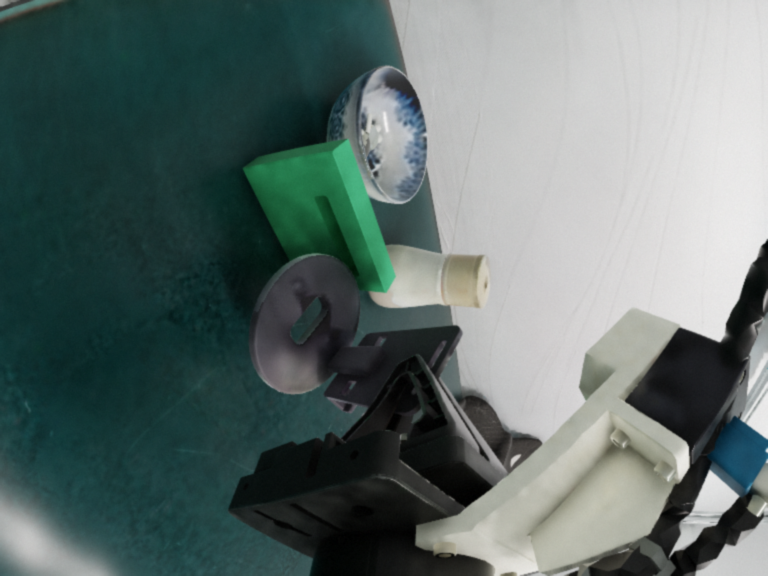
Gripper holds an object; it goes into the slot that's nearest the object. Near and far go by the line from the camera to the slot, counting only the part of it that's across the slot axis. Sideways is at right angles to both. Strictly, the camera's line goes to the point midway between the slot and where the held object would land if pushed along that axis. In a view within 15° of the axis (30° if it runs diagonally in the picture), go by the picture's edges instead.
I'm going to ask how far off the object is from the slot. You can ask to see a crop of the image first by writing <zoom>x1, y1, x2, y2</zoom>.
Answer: <zoom>170, 150, 480, 460</zoom>
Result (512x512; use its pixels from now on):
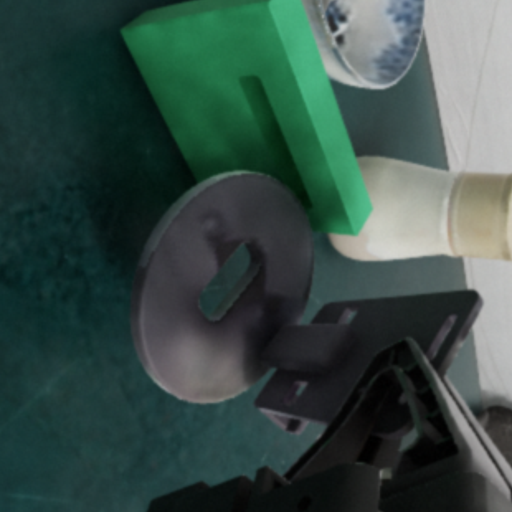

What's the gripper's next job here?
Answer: Tilt the object's back end 4 deg right and 8 deg towards the camera, pivoting on its leading end. Shift the object 21.4 mm left and 17.6 mm towards the camera. Then push it straight in.
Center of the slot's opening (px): (277, 146)
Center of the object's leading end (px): (300, 208)
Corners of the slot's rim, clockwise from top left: (236, 76), (258, 74), (314, 209), (294, 207)
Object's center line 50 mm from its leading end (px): (223, 303)
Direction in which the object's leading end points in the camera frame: [0.51, -0.69, 0.51]
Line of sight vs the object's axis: 61 deg
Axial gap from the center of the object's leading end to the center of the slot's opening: 3.9 mm
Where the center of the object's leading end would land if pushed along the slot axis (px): (304, 202)
